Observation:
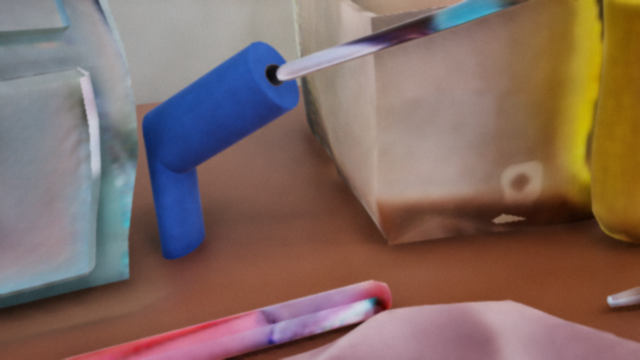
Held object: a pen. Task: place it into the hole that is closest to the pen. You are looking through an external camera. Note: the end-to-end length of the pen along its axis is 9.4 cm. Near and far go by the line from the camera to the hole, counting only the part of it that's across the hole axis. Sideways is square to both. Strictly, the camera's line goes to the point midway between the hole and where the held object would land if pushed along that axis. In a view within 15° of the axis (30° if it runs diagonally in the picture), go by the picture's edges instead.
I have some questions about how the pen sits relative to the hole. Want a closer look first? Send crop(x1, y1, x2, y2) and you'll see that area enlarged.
crop(190, 0, 380, 190)
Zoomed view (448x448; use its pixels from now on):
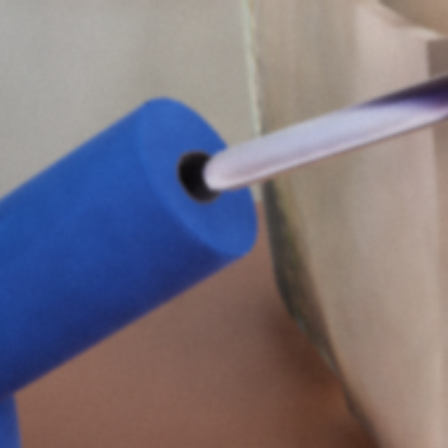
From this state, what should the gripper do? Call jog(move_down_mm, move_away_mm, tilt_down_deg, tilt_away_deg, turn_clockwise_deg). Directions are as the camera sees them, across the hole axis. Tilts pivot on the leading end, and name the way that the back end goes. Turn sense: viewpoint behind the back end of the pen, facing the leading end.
jog(-0.6, 4.0, -12, -5, 0)
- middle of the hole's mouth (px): (200, 176)
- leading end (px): (213, 175)
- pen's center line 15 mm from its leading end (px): (336, 132)
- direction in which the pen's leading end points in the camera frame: [-0.90, 0.27, 0.35]
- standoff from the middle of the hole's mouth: 3.4 mm
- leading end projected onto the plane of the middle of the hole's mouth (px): (190, 189)
